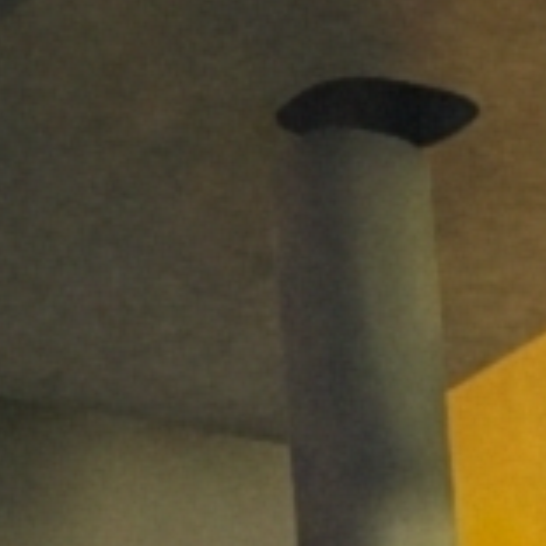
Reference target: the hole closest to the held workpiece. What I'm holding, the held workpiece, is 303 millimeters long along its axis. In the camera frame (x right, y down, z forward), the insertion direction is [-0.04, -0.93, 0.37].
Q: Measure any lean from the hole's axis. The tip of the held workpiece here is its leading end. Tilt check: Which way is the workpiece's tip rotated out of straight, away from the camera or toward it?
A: The tip is rotated 7.4° away from the camera.
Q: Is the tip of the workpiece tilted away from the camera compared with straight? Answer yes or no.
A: yes
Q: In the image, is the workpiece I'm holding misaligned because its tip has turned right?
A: No
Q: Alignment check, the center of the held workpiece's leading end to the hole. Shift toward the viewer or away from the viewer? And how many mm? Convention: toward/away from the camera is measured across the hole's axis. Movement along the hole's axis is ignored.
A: toward, 1.0 mm
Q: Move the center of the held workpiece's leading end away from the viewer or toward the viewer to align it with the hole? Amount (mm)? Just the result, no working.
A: toward, 1.0 mm
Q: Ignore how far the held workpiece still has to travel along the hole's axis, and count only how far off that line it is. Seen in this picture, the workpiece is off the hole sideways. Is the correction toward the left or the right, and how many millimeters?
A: Toward the right, 2.2 mm
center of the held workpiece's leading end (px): (347, 155)
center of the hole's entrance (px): (377, 114)
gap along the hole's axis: 2.7 mm
